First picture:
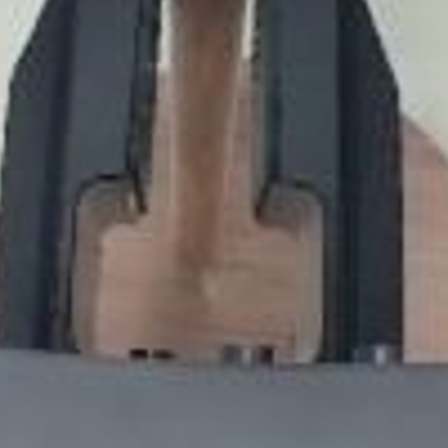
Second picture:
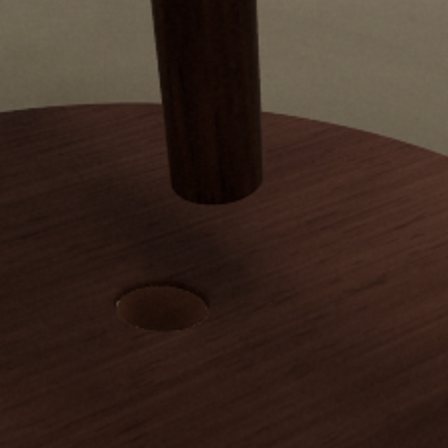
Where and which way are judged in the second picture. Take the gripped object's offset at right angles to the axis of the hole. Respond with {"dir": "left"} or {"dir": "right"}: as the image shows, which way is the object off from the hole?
{"dir": "right"}

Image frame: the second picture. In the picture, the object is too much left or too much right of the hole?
Too much right

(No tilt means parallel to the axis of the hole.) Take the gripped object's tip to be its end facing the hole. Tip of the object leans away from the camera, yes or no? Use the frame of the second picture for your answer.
Yes

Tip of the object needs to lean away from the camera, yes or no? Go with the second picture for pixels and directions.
No

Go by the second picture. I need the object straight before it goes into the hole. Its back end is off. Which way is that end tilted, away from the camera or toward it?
Toward the camera.

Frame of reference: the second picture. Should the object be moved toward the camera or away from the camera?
toward the camera

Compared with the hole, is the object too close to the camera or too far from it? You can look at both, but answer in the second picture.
Too far

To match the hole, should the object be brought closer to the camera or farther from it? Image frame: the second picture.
Closer

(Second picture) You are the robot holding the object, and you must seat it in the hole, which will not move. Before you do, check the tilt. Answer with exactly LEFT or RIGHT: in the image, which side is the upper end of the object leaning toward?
LEFT

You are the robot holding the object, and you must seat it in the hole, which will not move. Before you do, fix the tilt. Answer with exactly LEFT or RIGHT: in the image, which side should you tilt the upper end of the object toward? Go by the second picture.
RIGHT

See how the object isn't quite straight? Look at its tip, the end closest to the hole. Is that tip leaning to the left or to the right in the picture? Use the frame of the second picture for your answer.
Right
